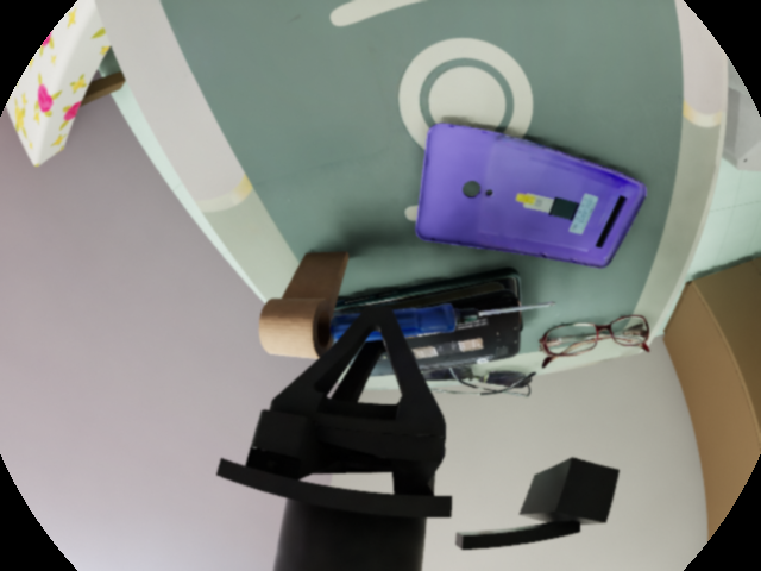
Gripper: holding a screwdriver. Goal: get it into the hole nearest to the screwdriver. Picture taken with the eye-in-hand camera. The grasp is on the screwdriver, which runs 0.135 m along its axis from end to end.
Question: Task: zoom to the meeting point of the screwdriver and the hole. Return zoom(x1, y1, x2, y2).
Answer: zoom(300, 270, 450, 420)
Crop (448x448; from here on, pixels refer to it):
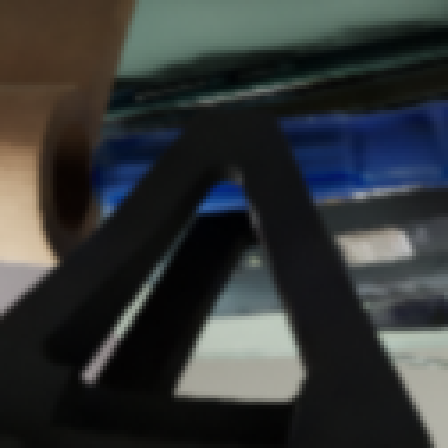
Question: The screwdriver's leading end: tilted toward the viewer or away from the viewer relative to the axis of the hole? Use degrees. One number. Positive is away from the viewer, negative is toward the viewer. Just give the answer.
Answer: -5.1
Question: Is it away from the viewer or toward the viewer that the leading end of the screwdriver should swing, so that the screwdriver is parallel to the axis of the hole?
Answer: Away
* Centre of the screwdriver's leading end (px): x=96, y=177
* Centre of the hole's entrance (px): x=74, y=177
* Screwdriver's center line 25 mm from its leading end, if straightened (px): x=224, y=182
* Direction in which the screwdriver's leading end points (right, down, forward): [-0.99, 0.11, 0.07]
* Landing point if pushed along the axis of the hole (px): x=83, y=177
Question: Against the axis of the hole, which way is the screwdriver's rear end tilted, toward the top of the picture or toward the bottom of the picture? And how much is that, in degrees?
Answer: 7.1° up
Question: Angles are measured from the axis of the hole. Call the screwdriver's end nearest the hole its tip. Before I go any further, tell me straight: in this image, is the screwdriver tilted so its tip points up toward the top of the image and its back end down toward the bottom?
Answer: No
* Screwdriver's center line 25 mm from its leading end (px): x=225, y=166
